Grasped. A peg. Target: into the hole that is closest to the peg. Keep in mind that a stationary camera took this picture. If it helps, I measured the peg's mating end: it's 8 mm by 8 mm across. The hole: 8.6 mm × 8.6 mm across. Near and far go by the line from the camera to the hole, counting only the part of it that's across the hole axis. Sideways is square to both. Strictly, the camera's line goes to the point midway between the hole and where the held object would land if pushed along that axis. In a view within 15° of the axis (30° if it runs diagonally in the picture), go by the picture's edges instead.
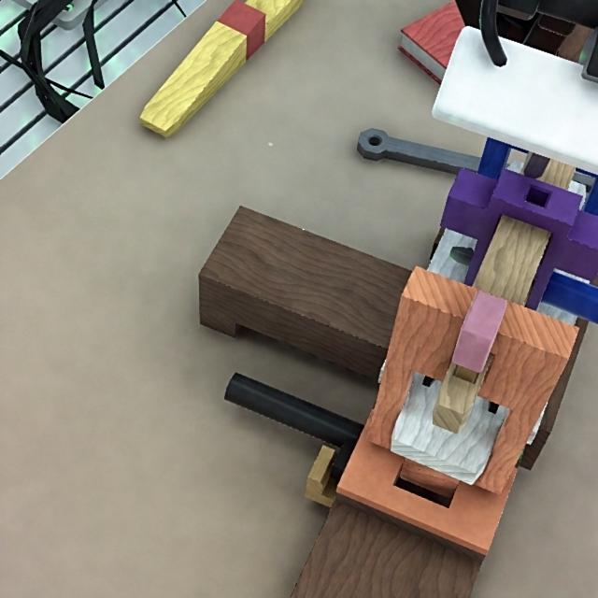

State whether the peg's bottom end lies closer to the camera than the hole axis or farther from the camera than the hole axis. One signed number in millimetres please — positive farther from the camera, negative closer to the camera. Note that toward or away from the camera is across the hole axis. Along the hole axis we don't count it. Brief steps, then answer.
Lower end at (530, 173), hole at (537, 196)
Gap along the axis ≈ 3.6 mm
Pushed straight in, it lands at (528, 178)
Its miss has a component of 13.8 px farther from the camera
Scale that way ≈ 1.74 px/mm
Offset = 13.8 / 1.74 = 7.9 mm
Answer: 7.9

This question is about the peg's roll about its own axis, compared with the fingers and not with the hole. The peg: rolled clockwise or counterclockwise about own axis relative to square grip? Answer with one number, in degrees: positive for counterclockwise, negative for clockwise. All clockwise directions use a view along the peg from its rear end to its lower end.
5

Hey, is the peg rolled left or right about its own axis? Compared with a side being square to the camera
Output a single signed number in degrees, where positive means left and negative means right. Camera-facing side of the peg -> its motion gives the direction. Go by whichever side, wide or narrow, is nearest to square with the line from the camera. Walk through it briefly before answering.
Across its lower end, its midline runs from (524, 171) to (537, 174)
Square to the camera, that would run from (524, 170) to (537, 176)
So it's rolled about 14° right
Answer: -14

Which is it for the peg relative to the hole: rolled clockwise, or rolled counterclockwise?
Counterclockwise

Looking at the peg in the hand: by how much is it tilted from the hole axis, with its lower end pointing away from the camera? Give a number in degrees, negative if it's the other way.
8

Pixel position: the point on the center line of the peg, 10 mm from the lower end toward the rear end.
(537, 160)

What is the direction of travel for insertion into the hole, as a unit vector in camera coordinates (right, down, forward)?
[-0.06, 0.56, 0.82]

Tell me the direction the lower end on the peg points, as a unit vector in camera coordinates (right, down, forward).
[-0.08, 0.43, 0.90]

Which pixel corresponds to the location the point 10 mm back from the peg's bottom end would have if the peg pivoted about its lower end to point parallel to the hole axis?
(536, 157)

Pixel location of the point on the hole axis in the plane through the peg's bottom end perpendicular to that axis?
(539, 190)
